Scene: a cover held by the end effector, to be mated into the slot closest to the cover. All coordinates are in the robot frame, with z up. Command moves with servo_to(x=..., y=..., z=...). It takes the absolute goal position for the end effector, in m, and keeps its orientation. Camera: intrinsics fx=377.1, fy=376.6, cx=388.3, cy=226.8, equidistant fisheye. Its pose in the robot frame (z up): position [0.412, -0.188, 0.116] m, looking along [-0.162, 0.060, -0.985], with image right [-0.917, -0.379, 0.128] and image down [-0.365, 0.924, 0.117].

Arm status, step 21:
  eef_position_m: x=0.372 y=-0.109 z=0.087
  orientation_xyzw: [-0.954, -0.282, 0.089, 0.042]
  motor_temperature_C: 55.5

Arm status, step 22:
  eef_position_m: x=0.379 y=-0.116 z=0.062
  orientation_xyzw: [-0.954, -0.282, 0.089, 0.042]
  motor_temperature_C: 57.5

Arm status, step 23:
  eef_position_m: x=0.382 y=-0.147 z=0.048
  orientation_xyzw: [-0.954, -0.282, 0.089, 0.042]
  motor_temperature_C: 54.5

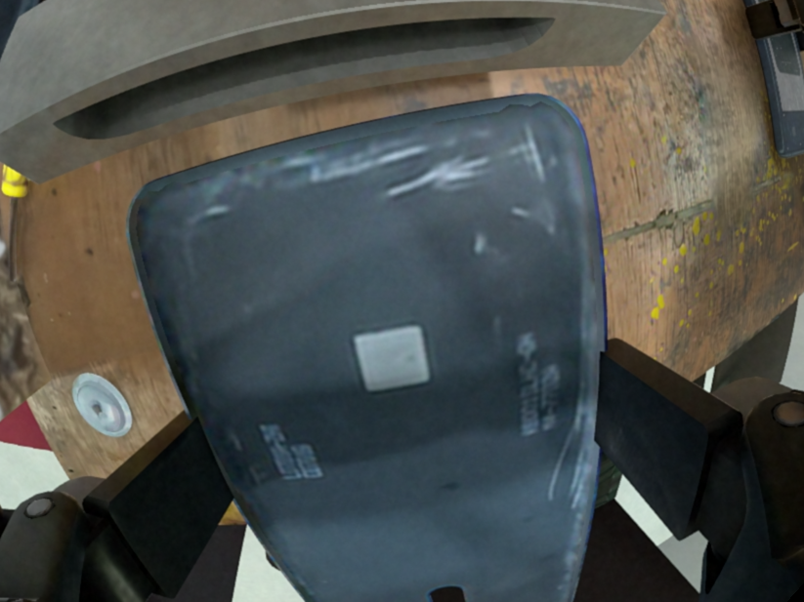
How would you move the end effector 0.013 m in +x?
servo_to(x=0.395, y=-0.147, z=0.048)
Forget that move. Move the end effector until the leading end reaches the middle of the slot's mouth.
servo_to(x=0.390, y=-0.155, z=0.049)
